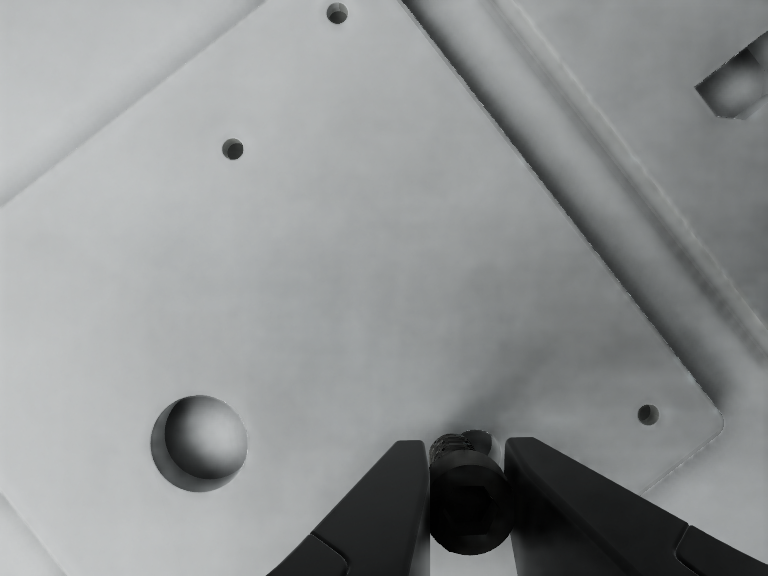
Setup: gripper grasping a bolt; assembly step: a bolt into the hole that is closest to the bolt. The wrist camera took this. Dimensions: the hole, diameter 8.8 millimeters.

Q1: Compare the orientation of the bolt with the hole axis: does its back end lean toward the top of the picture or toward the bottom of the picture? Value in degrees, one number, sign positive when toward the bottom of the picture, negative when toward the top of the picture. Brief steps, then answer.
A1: Leading end at (451, 455)
20 mm back along its center line: (464, 491)
If it were straight, that would be at (464, 488)
The difference has a component of 2.9 px toward the bottom of the picture
At about 6.78 px/mm, that's 2.9 / 6.78 = 0.4 mm
Its back end leans asin(0.4 / 20) = 1° that way, so its leading end points toward the top of the picture
Answer: 1

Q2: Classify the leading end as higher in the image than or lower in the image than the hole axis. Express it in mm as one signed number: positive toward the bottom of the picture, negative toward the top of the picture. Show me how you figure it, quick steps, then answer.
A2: Leading end at (451, 455), hole at (475, 454)
Gap along the axis ≈ 2.6 mm
Pushed straight in, it lands at (450, 452)
Its miss has a component of 2.7 px toward the top of the picture
Scale that way ≈ 5.59 px/mm
Offset = 2.7 / 5.59 = 0.5 mm
Answer: -0.5

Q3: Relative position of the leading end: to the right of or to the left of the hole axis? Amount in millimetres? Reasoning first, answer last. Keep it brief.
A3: Leading end at (451, 455), hole at (475, 454)
Gap along the axis ≈ 2.6 mm
Pushed straight in, it lands at (450, 452)
Its miss has a component of 25.4 px left
Scale that way ≈ 5.61 px/mm
Offset = 25.4 / 5.61 = 4.5 mm
Answer: 4.5 mm left

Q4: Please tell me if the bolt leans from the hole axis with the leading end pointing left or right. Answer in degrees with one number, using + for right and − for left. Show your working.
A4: Leading end at (451, 455)
20 mm back along its center line: (464, 491)
If it were straight, that would be at (464, 488)
The difference has a component of 0.9 px left
At about 6.79 px/mm, that's 0.9 / 6.79 = 0.1 mm
Its back end leans asin(0.1 / 20) = 0° that way
Answer: 0
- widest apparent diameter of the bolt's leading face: 47 px
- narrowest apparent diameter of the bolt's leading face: 46 px
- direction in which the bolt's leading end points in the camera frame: [0.00, -0.03, 1.00]
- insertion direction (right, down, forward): [0.00, -0.01, 1.00]
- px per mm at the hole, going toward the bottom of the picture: 5.6
